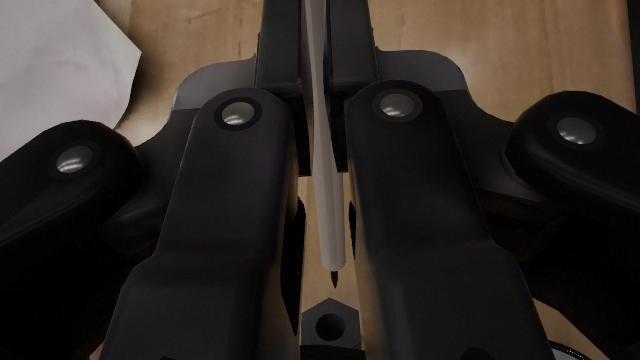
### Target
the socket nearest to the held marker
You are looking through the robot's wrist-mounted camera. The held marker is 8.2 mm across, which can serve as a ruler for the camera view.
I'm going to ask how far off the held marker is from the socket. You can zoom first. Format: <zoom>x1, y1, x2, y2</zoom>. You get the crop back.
<zoom>270, 180, 450, 360</zoom>
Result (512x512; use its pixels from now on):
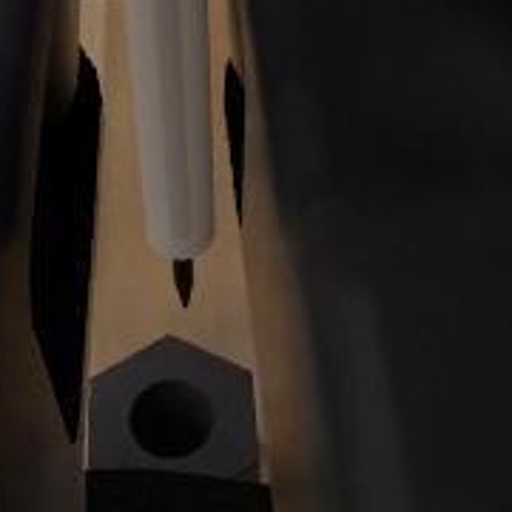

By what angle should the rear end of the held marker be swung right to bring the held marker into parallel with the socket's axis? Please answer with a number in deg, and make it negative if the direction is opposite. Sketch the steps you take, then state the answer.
Leading end at (185, 305)
50 mm back along its center line: (167, 27)
If it were straight, that would be at (157, 29)
The difference has a component of 10.0 px right
At about 10.03 px/mm, that's 10.0 / 10.03 = 1.0 mm
Its rear end leans asin(1.0 / 50) = 1° that way, so its leading end points left
Final answer: -1

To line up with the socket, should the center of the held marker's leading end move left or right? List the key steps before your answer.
Leading end at (185, 305), socket at (171, 418)
Gap along the axis ≈ 32.7 mm
Pushed straight in, it lands at (197, 428)
Its miss has a component of 25.1 px right
Scale that way ≈ 6.79 px/mm
Offset = 25.1 / 6.79 = 3.7 mm
Final answer: Left

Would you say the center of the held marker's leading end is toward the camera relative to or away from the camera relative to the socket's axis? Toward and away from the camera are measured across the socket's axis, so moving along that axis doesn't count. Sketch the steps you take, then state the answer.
Leading end at (185, 305), socket at (171, 418)
Gap along the axis ≈ 32.7 mm
Pushed straight in, it lands at (197, 428)
Its miss has a component of 13.8 px toward the camera
Scale that way ≈ 6.39 px/mm
Offset = 13.8 / 6.39 = 2.2 mm
Final answer: Toward
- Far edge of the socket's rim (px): (167, 379)
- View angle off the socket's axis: 28 deg
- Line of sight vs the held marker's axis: 33 deg
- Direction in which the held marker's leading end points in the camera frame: [0.06, 0.73, 0.68]
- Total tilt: 1 deg
